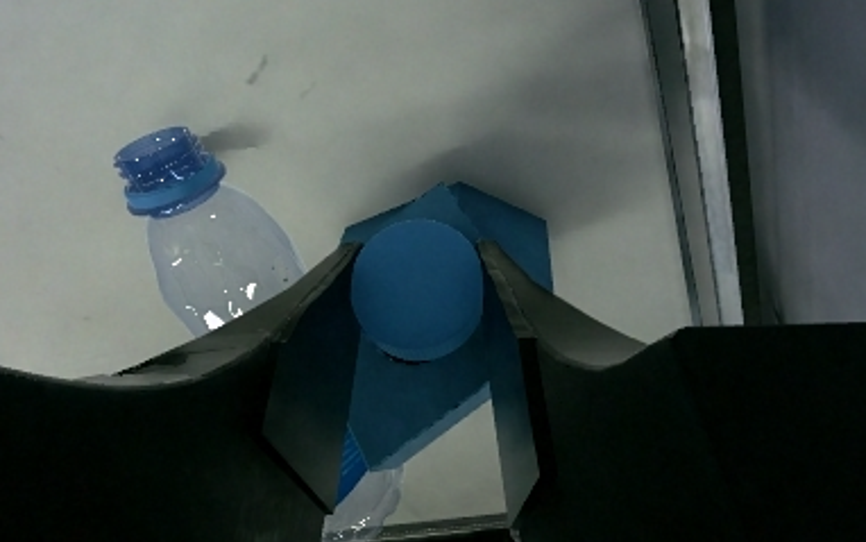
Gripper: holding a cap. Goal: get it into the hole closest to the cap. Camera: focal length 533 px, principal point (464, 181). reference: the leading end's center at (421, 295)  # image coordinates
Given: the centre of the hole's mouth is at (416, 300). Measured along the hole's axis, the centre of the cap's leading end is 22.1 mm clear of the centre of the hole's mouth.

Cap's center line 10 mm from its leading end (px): (416, 282)
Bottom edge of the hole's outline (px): (413, 364)
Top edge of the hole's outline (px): (418, 241)
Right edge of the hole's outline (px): (476, 296)
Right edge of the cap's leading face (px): (485, 295)
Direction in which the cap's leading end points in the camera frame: [0.03, 0.49, 0.87]
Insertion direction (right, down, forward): [0.21, 0.43, 0.88]
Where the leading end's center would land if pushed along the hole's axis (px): (442, 313)
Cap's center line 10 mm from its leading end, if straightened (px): (409, 285)

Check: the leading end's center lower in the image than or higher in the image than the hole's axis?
Lower

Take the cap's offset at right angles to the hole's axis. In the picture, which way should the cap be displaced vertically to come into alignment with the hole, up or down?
Up
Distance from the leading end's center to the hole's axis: 9.3 mm
